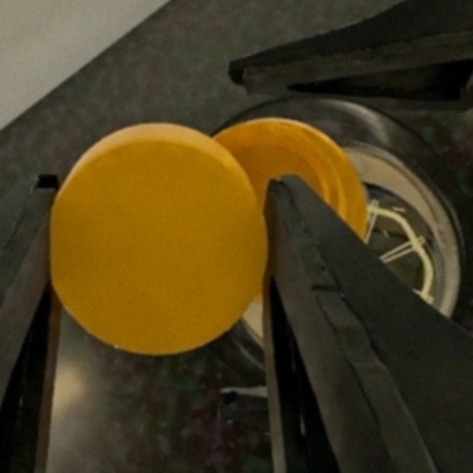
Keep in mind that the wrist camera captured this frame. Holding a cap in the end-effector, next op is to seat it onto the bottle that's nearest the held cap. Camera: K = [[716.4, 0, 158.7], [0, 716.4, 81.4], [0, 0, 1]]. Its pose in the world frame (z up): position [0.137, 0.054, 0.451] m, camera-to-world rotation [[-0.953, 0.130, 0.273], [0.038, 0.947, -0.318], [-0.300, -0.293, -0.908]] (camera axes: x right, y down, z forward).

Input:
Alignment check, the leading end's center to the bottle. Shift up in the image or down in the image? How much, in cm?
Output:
0.5 cm up
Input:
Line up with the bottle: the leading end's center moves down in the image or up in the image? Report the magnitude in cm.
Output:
0.5 cm up
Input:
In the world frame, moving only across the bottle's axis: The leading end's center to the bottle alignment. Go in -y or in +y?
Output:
-y
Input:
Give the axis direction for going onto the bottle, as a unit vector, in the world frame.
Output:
[0.00, 0.00, -1.00]
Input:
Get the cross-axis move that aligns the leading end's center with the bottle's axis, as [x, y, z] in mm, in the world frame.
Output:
[-12.7, -4.4, 0.0]
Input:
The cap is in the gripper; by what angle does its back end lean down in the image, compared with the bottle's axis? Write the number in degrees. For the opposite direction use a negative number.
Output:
22
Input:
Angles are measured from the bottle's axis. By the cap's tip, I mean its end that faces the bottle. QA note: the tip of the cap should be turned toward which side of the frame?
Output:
Right
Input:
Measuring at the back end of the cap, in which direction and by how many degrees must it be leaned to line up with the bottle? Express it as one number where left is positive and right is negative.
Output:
+15°
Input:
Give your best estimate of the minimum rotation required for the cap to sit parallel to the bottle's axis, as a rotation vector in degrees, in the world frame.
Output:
[23, 15, 0]
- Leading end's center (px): [157, 222]
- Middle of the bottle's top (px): [257, 197]
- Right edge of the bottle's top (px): [339, 193]
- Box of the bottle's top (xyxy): [181, 120, 339, 279]
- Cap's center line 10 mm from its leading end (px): [156, 243]
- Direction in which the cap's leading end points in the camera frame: [0.01, -0.07, 1.00]
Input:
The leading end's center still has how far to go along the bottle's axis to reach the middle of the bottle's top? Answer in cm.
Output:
Can't tell exactly when looking along the axis: roughly 1 to 2.2 cm. A look from the side would help.
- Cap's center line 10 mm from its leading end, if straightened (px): [134, 214]
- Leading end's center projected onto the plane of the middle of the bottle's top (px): [180, 231]
